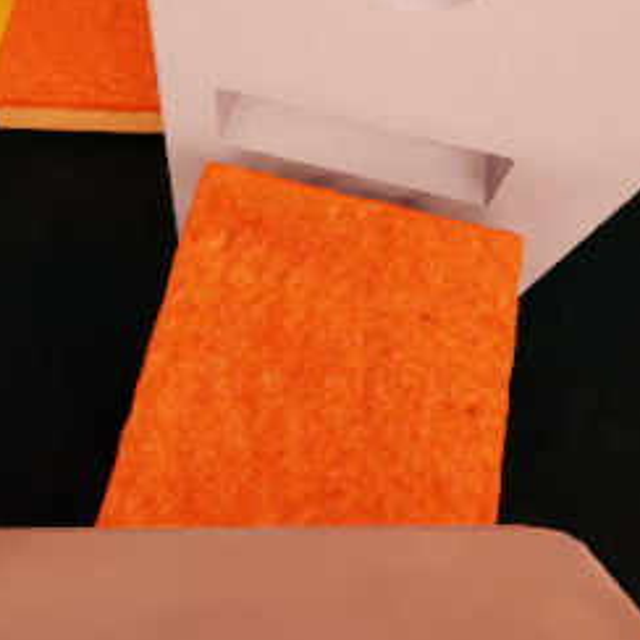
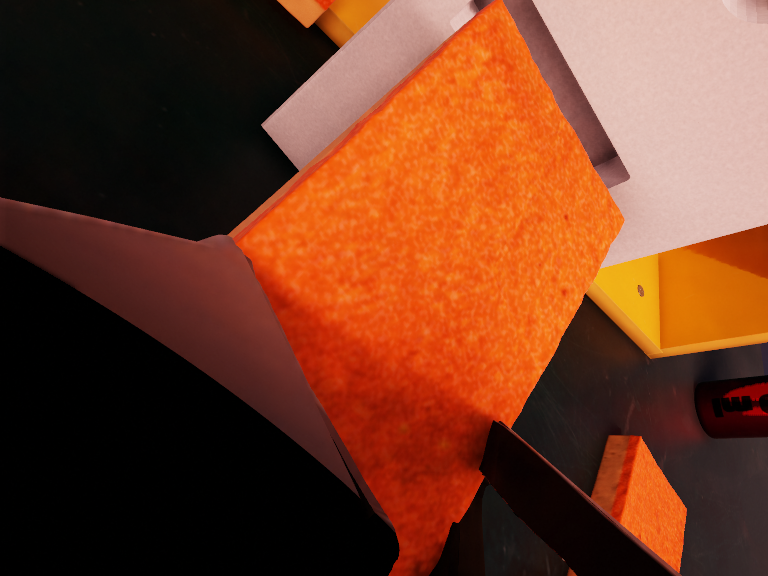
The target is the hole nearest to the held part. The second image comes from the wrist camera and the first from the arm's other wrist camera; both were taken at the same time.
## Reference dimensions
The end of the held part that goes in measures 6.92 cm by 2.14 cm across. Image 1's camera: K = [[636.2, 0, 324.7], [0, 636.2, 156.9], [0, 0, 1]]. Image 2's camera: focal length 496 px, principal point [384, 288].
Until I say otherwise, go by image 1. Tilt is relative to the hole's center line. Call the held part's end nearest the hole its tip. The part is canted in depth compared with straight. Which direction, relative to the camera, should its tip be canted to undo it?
Away from the camera

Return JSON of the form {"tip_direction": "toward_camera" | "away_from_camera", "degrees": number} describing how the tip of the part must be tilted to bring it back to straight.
{"tip_direction": "away_from_camera", "degrees": 12}

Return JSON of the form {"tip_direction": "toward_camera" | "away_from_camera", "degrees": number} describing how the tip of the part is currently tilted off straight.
{"tip_direction": "toward_camera", "degrees": 12}

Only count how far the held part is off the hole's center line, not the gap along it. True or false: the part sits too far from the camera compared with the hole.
False

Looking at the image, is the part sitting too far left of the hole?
No
